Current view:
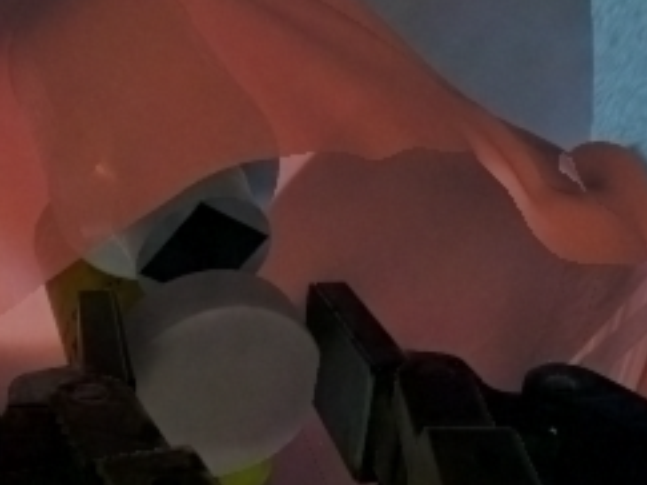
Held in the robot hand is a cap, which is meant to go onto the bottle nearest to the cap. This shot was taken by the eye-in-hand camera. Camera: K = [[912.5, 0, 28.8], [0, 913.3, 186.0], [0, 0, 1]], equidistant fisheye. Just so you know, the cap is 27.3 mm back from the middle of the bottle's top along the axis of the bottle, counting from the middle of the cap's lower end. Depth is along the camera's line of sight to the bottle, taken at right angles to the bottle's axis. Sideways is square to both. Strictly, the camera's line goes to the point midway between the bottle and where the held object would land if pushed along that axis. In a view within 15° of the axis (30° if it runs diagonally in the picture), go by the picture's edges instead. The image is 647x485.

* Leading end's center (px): [206, 359]
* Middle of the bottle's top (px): [204, 255]
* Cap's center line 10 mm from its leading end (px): [218, 390]
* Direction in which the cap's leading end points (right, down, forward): [-0.07, -0.40, 0.91]
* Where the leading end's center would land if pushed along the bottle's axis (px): [164, 265]
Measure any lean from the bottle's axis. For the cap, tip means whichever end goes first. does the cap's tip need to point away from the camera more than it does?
no
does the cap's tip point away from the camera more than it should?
yes
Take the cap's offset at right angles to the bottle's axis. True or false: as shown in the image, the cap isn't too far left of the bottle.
False
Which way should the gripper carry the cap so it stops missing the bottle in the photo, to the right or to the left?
It should carry it to the right.
